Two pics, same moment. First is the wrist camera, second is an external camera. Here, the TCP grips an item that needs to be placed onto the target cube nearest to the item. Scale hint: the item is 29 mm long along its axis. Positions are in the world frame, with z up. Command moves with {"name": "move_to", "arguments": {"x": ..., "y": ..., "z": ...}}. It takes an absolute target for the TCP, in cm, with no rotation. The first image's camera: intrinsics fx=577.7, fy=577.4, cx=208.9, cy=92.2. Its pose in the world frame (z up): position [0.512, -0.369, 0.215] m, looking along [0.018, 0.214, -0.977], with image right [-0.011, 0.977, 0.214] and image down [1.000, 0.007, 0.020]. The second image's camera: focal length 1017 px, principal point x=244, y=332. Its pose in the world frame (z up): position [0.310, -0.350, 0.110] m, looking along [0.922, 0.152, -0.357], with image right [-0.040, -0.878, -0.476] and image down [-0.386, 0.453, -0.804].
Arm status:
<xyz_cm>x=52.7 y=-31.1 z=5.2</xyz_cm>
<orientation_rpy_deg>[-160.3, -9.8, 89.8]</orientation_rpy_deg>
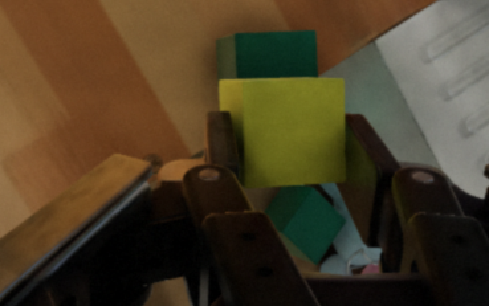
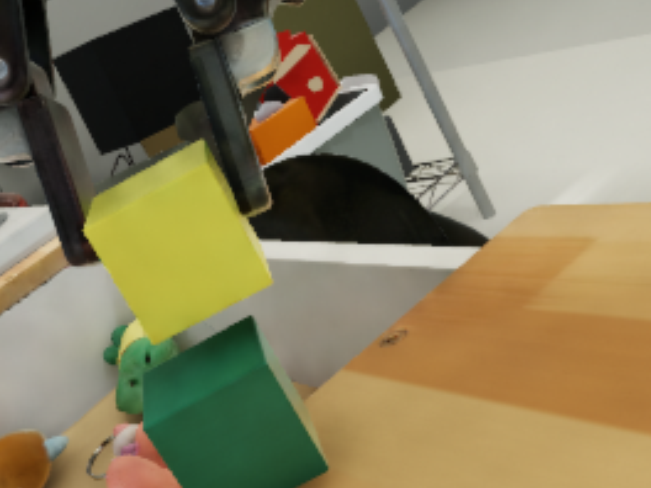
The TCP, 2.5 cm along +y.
{"name": "move_to", "arguments": {"x": 52.7, "y": -28.6, "z": 5.2}}
